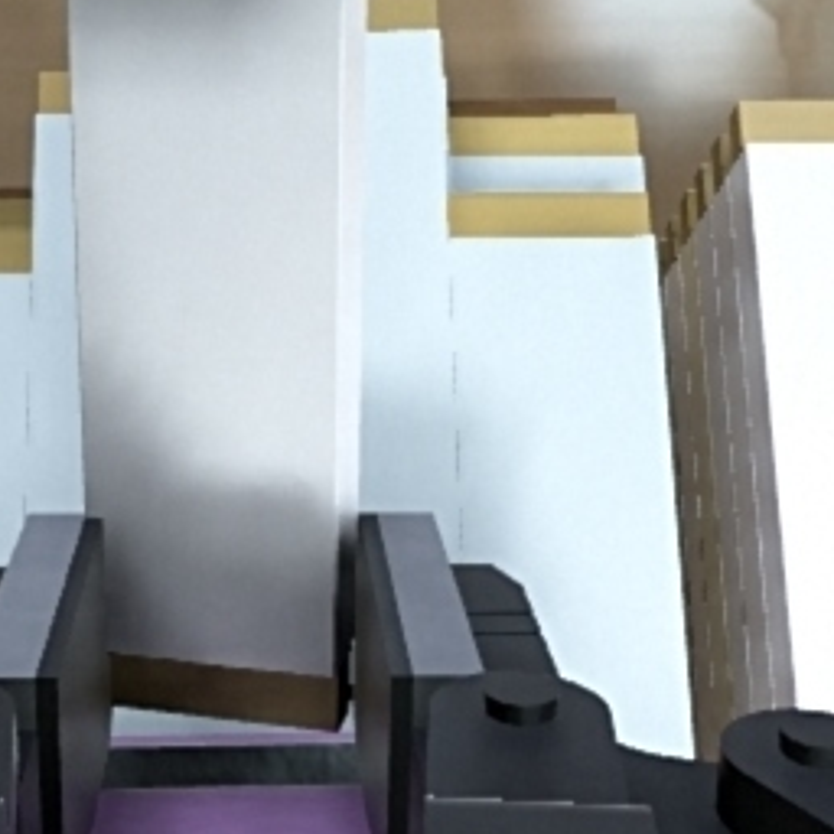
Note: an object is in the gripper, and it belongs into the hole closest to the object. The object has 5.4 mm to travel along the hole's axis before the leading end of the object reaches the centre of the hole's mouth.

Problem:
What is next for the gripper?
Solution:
Tilt the object's back end 12.7 deg away from the viewer, pivoting on its leading end. Turn it 13.7 deg anticlockwise, as seen from its back end. Then push it straight in.

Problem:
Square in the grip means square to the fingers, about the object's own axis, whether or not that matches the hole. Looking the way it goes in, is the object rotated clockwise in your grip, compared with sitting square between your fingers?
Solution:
Yes

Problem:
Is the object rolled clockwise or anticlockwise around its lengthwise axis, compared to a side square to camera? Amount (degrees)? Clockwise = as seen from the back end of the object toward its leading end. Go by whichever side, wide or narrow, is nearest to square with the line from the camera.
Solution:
16.0 deg clockwise

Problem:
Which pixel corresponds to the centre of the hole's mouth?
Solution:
(227, 765)

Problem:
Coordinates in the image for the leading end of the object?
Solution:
(224, 708)

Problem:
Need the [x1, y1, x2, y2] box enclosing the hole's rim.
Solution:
[75, 742, 373, 789]

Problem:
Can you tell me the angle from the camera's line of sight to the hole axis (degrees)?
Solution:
73.2

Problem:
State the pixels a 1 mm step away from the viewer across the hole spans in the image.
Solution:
3.2

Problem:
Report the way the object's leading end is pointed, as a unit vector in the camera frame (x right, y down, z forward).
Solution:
[-0.01, 0.95, 0.31]

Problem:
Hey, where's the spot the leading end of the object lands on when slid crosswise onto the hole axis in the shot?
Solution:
(226, 707)

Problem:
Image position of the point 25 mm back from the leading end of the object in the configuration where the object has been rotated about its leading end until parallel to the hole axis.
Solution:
(220, 437)

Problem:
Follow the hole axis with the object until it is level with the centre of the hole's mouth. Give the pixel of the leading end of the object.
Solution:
(225, 765)

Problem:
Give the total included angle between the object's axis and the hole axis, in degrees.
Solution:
12.7
